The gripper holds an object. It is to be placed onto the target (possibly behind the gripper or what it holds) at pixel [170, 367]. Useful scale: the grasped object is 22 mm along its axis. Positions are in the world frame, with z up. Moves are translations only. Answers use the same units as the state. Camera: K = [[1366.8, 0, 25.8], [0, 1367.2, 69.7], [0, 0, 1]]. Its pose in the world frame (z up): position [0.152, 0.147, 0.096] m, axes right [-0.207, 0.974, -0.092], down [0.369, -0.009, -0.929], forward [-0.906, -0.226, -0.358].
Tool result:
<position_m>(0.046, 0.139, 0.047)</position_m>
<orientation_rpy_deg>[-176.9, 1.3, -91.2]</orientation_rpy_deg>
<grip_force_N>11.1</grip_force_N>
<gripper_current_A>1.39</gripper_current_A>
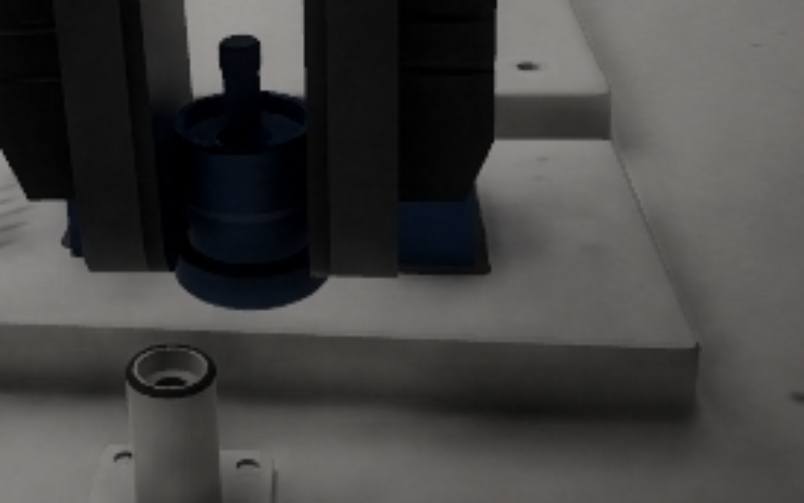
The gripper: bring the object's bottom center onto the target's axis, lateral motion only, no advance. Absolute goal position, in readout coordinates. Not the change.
(0.045, 0.131, 0.047)
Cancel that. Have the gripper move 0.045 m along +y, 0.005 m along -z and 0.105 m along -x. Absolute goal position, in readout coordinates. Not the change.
(-0.059, 0.184, 0.042)
